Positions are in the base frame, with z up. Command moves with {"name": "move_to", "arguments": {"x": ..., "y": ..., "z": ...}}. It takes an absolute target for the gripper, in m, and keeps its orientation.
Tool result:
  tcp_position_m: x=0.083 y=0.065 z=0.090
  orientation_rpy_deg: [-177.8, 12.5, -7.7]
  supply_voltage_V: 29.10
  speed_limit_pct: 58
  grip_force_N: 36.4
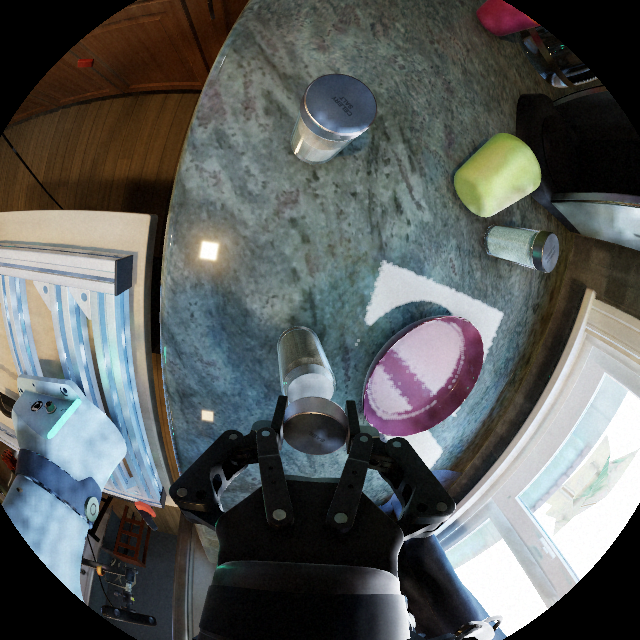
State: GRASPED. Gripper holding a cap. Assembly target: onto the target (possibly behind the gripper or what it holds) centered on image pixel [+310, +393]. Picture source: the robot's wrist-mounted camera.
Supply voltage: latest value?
29.10 V
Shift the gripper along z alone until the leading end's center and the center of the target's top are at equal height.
{"name": "move_to", "arguments": {"x": 0.083, "y": 0.065, "z": 0.067}}
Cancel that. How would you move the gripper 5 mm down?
{"name": "move_to", "arguments": {"x": 0.083, "y": 0.065, "z": 0.085}}
